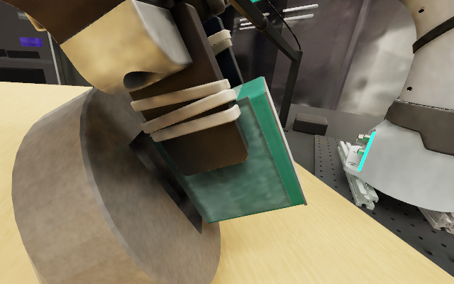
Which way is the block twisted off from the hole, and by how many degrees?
Clockwise, 2°
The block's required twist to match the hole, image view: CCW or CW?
CCW
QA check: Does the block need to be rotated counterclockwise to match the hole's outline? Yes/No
Yes
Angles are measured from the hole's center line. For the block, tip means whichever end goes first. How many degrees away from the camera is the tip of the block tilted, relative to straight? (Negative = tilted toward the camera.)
13°
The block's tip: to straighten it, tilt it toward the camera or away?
Toward, by 13°.
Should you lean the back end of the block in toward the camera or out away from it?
away
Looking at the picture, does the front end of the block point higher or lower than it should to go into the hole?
higher
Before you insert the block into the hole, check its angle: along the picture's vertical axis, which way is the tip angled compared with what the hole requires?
Up
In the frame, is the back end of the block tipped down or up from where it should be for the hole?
down
